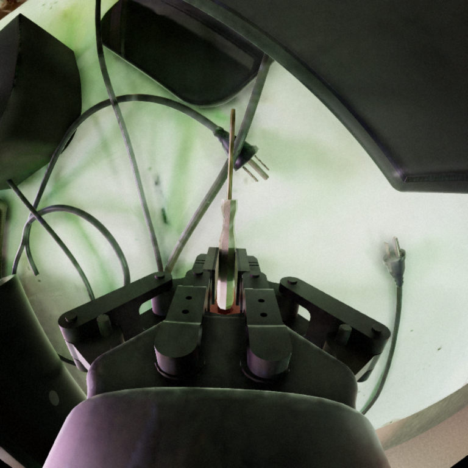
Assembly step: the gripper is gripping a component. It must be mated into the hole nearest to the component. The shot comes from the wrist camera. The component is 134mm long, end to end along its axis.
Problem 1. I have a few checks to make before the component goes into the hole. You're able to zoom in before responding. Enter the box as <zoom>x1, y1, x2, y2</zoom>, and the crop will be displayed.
<zoom>190, 240, 290, 340</zoom>
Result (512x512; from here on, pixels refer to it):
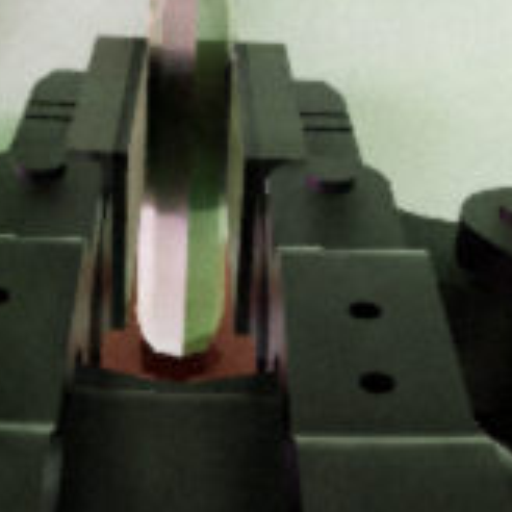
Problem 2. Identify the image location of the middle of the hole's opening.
[175, 356]
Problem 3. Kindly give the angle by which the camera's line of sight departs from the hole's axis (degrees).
60 degrees
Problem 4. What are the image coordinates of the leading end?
[178, 336]
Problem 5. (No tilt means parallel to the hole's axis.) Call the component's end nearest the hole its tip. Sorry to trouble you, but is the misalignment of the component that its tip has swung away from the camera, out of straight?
Yes
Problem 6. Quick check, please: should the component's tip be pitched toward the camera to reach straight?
Yes
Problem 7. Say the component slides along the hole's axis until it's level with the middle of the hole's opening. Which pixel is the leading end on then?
[178, 355]
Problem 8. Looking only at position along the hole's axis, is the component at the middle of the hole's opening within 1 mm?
No
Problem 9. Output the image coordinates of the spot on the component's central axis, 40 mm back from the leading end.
[187, 68]
